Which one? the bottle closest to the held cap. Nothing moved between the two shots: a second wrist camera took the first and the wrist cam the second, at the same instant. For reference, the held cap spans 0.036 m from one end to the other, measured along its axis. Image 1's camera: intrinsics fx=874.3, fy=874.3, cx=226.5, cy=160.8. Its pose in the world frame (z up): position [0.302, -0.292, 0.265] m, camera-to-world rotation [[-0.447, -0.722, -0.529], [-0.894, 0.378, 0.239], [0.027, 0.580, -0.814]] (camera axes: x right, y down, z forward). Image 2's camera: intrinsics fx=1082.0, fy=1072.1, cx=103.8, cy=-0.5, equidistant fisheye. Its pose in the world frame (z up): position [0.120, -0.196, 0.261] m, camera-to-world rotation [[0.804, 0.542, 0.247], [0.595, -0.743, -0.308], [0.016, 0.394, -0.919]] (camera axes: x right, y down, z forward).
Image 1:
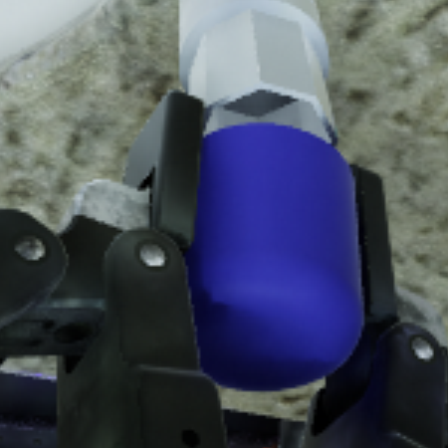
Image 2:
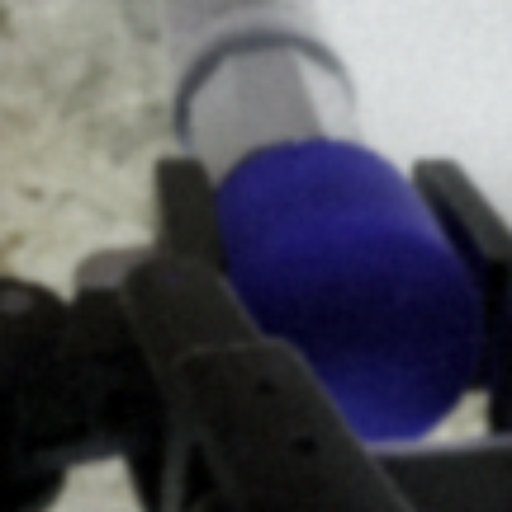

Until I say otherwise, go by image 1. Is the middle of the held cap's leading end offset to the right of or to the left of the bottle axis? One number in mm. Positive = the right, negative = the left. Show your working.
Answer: Leading end at [260, 191], bottle at [264, 146]
Gap along the axis ≈ 12.6 mm
Pushed straight on, it lands at [256, 153]
Its miss has a component of 8.2 px to the left
Scale that way ≈ 4.89 px/mm
Offset = 8.2 / 4.89 = 1.7 mm
Answer: -1.7
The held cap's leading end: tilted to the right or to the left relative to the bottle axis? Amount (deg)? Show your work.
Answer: Leading end at [260, 191]
30 mm back along its center line: [258, 321]
If it were straight, that would be at [271, 301]
The difference has a component of 15.0 px to the left
At about 5.97 px/mm, that's 15.0 / 5.97 = 2.5 mm
Its tail end leans asin(2.5 / 30) = 5° that way, so its leading end points to the right
Answer: 5° right
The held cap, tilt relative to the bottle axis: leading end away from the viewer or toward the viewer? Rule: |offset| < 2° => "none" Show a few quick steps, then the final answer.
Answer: If it were straight, the held cap would be seen about 38° from end-on
It's seen about 48° from end-on
Its tail end leans 48 - 38 = 10° away from the viewer, so its leading end points toward the viewer
Answer: Toward
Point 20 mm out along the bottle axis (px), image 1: [271, 207]
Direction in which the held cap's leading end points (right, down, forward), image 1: [0.04, -0.71, 0.70]
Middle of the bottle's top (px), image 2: [294, 215]
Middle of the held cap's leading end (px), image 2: [312, 249]
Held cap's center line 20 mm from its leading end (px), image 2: [337, 311]
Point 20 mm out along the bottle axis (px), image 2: [316, 291]
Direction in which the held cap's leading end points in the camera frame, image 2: [0.01, -0.22, 0.98]
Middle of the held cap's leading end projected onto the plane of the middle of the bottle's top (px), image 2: [298, 203]
